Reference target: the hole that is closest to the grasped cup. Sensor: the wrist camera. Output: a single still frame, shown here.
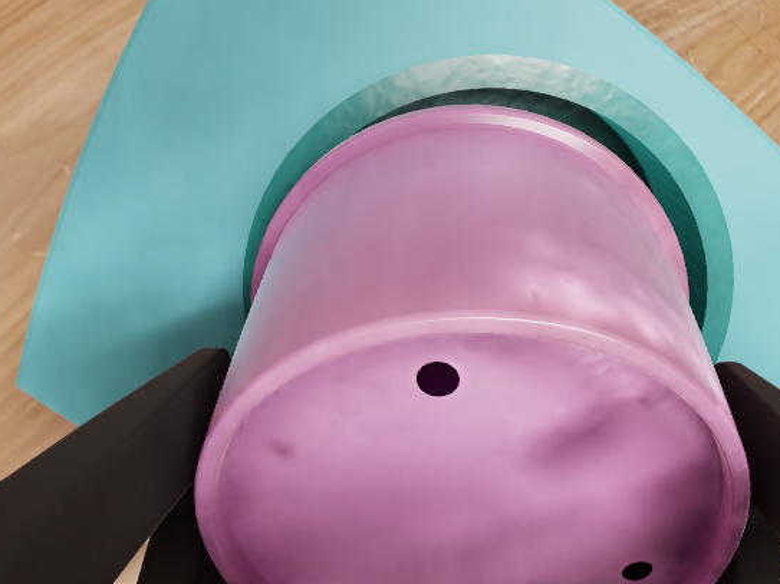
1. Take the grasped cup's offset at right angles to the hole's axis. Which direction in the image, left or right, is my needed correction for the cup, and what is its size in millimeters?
Right, 3.2 mm

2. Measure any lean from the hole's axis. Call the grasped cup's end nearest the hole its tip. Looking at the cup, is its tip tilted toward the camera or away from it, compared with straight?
toward

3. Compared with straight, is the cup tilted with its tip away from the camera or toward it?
It's tilted with its tip toward the camera.

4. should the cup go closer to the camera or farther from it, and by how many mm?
farther from the camera, 1.4 mm

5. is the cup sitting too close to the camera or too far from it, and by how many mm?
too close to the camera, 1.4 mm
